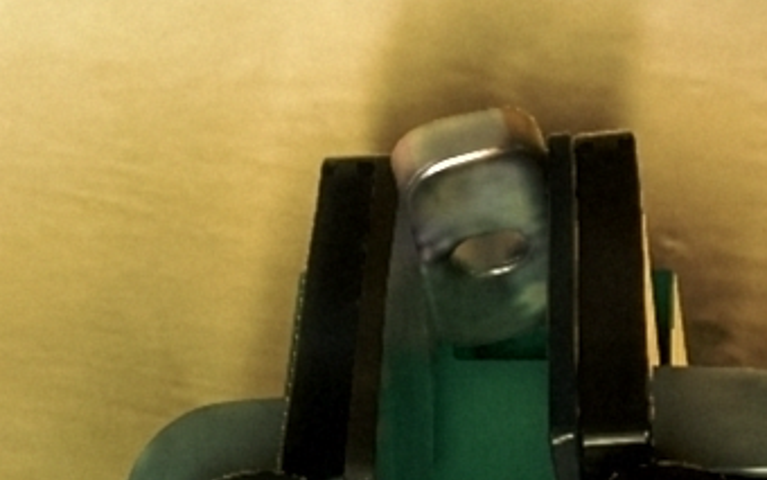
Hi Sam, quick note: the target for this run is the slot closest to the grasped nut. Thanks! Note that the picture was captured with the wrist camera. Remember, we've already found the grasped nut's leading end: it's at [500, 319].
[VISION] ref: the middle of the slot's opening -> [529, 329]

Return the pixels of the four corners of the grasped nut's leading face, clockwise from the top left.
[436, 311], [551, 281], [565, 326], [449, 356]

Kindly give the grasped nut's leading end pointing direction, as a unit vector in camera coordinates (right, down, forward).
[0.12, 0.63, 0.77]

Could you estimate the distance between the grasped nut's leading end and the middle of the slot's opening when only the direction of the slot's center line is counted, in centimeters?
0.3 cm

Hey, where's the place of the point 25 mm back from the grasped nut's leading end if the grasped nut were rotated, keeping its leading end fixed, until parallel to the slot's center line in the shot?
[458, 161]

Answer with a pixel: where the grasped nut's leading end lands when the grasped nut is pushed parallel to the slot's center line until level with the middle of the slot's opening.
[505, 338]

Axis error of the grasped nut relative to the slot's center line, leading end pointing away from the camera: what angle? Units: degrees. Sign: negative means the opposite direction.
-4

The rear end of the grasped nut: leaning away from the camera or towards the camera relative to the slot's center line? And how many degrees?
Away, 4 degrees

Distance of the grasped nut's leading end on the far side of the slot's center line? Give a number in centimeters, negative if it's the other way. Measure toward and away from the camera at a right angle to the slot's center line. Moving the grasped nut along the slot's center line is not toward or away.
0.0

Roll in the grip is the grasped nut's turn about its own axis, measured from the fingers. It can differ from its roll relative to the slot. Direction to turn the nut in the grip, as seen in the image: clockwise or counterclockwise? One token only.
clockwise

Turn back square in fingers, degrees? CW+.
+12°

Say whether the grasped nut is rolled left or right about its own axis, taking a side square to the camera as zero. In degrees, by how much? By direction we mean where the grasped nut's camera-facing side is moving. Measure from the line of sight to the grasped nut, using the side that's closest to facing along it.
Right, 4 degrees

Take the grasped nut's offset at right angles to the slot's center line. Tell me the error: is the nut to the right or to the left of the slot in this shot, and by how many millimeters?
To the left, 2 millimeters

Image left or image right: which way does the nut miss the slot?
Image left

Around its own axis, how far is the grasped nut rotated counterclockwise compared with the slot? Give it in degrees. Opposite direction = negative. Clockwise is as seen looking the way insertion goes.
18

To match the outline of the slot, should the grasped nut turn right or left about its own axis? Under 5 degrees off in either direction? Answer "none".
Left
